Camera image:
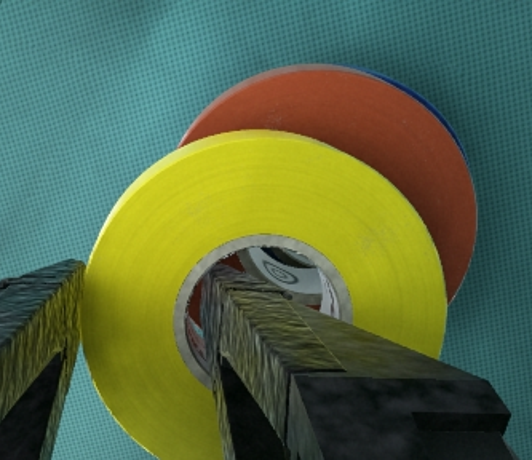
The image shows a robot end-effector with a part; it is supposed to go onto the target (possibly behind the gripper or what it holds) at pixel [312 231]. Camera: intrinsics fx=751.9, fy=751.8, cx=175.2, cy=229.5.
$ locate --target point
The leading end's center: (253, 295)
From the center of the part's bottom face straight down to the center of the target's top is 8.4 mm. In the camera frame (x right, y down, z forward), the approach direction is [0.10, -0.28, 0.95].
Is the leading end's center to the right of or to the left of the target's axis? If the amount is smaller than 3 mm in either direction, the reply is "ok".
left

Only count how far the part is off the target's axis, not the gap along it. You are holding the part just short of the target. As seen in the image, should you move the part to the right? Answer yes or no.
Yes

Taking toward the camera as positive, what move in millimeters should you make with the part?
11 mm

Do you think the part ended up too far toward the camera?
No

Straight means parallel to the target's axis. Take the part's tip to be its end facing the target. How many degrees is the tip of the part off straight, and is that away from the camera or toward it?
4°, away from the camera

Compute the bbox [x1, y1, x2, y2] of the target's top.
[155, 69, 477, 375]

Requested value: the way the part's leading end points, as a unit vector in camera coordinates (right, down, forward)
[0.00, -0.21, 0.98]

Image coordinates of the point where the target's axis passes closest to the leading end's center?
(315, 242)

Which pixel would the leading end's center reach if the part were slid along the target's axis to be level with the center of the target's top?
(253, 282)
